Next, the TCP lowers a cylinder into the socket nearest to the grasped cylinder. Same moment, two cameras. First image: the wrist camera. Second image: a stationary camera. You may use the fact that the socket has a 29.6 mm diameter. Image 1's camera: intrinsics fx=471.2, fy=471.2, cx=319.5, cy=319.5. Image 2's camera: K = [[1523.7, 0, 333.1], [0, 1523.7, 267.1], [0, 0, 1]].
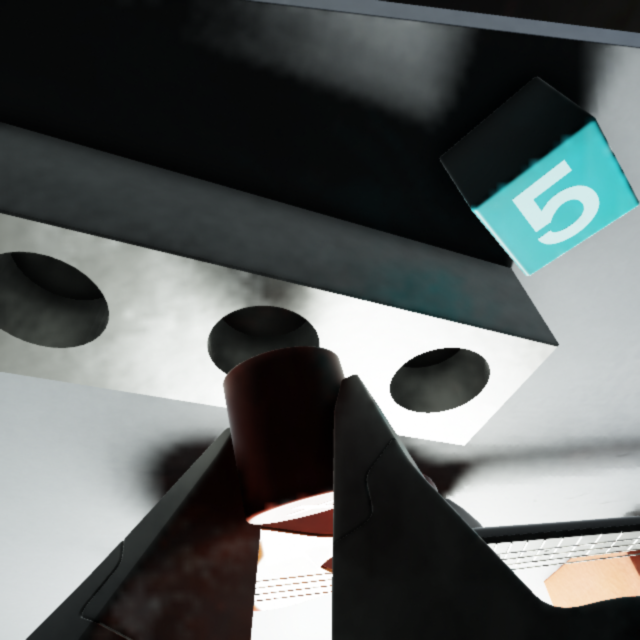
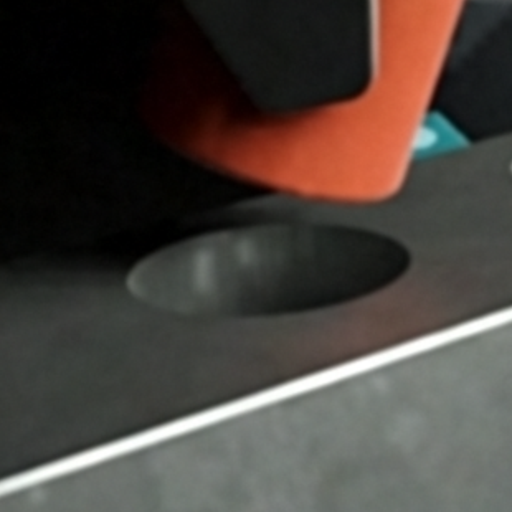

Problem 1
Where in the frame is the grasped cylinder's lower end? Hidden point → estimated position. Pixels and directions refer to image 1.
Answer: (281, 371)
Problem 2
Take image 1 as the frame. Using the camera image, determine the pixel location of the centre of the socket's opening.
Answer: (264, 347)
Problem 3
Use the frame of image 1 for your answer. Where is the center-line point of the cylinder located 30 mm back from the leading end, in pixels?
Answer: (309, 497)
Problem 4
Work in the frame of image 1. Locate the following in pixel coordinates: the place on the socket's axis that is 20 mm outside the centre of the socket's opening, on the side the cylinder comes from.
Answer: (262, 408)
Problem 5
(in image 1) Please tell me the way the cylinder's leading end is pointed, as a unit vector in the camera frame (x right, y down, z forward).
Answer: [-0.24, -0.85, 0.46]
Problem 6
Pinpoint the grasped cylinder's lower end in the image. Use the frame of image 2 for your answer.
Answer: (268, 148)
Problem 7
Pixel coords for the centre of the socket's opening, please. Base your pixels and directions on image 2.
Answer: (269, 266)
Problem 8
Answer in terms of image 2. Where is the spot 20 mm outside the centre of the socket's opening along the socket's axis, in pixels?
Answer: (253, 77)
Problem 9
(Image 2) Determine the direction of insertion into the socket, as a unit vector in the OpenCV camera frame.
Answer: [0.07, 0.95, 0.32]
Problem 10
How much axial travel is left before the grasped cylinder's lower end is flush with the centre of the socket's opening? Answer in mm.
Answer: 11.2 mm
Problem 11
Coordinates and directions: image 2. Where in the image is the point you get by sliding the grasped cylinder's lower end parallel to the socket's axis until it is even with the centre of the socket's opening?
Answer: (277, 250)
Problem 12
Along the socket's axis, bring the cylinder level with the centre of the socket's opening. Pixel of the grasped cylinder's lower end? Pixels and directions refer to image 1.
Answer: (281, 340)
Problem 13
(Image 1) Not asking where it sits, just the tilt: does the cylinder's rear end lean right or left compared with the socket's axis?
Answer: Right
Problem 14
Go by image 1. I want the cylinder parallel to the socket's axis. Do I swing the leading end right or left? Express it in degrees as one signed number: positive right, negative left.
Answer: 12
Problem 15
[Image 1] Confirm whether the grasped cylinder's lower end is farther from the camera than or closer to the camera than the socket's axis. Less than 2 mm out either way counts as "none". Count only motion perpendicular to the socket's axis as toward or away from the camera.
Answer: Closer
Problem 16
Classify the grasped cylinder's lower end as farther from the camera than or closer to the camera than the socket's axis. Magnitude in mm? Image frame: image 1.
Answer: Closer, 3.0 mm
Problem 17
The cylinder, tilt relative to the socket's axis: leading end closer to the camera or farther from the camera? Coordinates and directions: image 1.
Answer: Closer
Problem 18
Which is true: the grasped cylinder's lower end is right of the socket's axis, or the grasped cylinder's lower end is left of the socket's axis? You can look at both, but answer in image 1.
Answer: Right
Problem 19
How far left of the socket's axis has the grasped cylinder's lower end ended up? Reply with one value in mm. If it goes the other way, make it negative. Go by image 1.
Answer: -4.6
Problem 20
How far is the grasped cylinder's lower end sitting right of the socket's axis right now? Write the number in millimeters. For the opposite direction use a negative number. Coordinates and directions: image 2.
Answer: 0.9
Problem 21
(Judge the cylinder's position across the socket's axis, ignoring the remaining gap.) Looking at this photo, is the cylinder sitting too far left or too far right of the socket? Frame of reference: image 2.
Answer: It's sitting too far right.
